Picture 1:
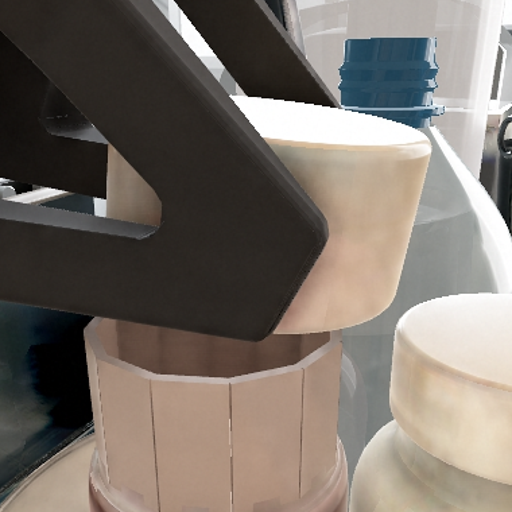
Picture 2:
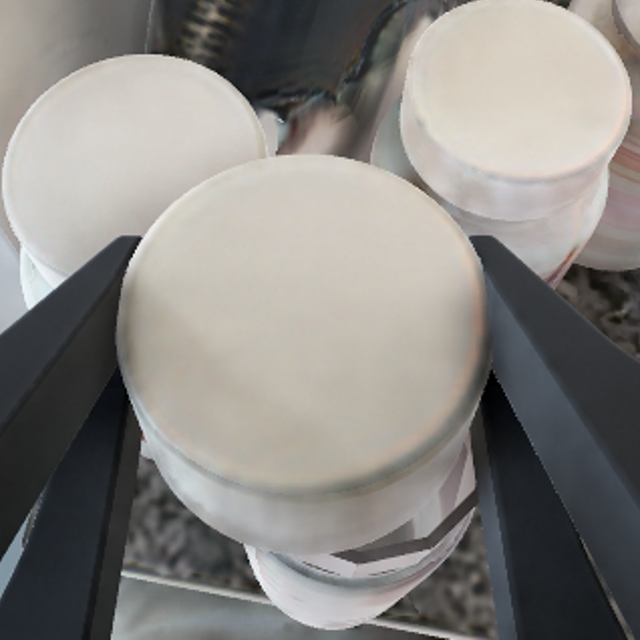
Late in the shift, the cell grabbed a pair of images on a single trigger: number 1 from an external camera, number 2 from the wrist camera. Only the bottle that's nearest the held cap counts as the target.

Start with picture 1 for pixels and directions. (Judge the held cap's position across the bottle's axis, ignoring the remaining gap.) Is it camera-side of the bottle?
No.
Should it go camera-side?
Yes.
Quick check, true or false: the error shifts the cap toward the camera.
False
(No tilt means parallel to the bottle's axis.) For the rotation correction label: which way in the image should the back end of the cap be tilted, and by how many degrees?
Left, 7°
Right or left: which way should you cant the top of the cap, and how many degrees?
Left, 7 degrees
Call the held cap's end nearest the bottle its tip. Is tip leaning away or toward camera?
away
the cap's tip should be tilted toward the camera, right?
yes
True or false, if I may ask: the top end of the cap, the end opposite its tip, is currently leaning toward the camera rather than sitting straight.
True
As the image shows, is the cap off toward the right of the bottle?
Yes
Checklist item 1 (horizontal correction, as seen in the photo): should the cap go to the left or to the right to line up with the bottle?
Left
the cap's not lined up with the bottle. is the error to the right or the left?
to the right
